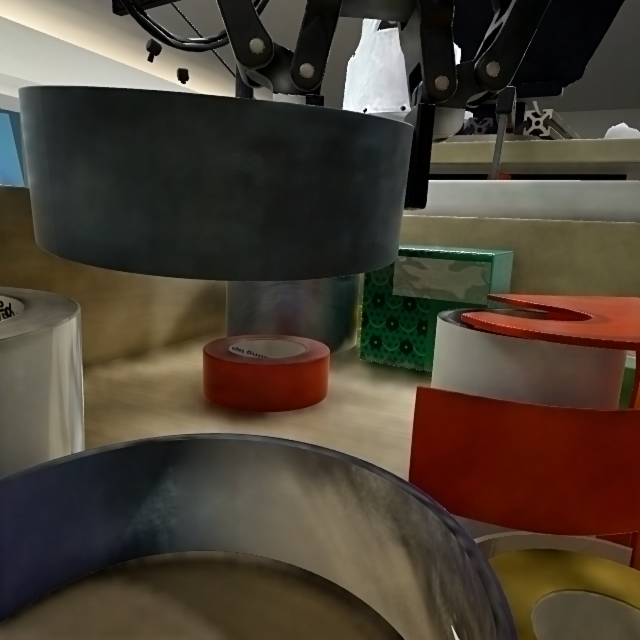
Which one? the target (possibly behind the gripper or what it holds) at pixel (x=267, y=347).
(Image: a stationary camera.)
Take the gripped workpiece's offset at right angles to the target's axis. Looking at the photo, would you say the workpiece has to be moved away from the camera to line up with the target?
No
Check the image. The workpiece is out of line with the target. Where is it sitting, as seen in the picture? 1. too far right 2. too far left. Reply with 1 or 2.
2
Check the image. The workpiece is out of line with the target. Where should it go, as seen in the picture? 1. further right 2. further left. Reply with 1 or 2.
1
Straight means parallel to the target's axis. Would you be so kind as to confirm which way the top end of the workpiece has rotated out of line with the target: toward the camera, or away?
Toward
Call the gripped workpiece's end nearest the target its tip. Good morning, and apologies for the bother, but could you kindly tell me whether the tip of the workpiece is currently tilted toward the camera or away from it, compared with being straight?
Away
